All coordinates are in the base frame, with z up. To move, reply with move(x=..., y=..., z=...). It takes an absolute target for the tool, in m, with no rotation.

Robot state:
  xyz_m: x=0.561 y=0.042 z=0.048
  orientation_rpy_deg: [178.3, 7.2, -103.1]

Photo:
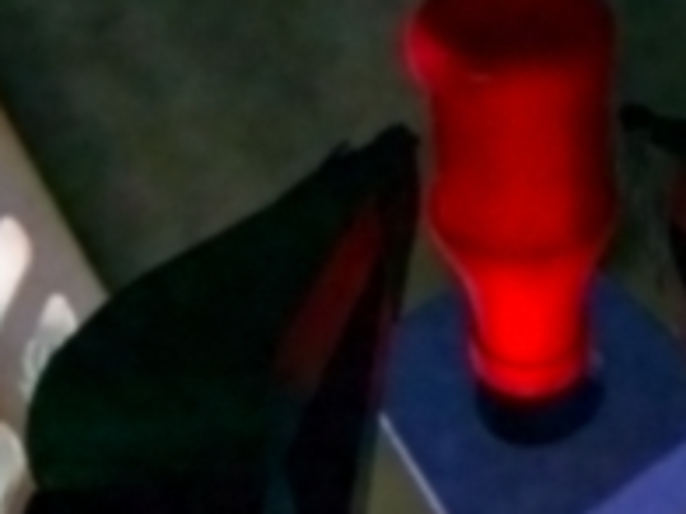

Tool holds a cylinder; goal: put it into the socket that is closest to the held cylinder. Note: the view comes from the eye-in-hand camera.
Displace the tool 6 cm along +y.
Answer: move(x=0.561, y=0.102, z=0.048)

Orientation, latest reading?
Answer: [178.3, 7.2, -103.1]
